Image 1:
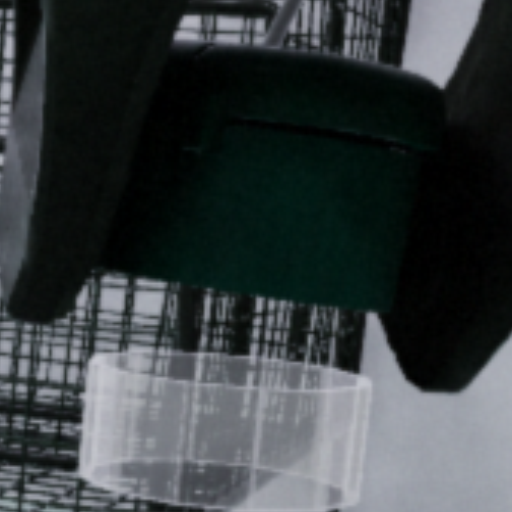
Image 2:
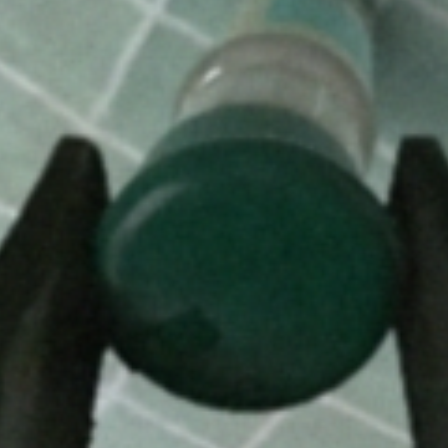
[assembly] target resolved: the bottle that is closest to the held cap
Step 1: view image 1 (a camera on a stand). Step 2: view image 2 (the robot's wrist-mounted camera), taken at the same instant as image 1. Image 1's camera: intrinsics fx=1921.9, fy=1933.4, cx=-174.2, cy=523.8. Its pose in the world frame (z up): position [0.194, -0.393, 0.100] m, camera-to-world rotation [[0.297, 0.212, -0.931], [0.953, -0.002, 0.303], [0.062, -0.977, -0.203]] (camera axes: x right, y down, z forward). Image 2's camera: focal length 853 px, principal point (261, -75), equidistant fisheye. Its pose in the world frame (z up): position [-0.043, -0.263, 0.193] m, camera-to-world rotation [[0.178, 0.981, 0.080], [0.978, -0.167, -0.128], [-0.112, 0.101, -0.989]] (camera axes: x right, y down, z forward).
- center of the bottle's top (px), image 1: (227, 369)
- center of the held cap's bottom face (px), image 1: (236, 288)
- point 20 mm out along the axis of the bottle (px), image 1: (247, 185)
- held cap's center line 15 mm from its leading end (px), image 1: (262, 150)
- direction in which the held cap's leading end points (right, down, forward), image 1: [-0.15, 0.97, 0.18]
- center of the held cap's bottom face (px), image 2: (248, 215)
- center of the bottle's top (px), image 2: (256, 190)
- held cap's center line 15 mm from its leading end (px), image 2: (244, 265)
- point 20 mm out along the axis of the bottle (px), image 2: (238, 251)
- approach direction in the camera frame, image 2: [0.11, -0.10, 0.99]
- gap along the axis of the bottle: 8.9 mm
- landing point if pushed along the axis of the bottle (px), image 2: (256, 190)
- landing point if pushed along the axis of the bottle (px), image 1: (227, 369)
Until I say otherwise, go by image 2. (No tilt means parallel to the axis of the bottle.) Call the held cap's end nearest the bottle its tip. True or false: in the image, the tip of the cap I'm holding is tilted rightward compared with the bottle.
False
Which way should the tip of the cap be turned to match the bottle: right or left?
Right
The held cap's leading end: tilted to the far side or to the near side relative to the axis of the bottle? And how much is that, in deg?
1.8° to the far side
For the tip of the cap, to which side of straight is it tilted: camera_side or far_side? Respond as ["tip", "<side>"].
["tip", "far_side"]
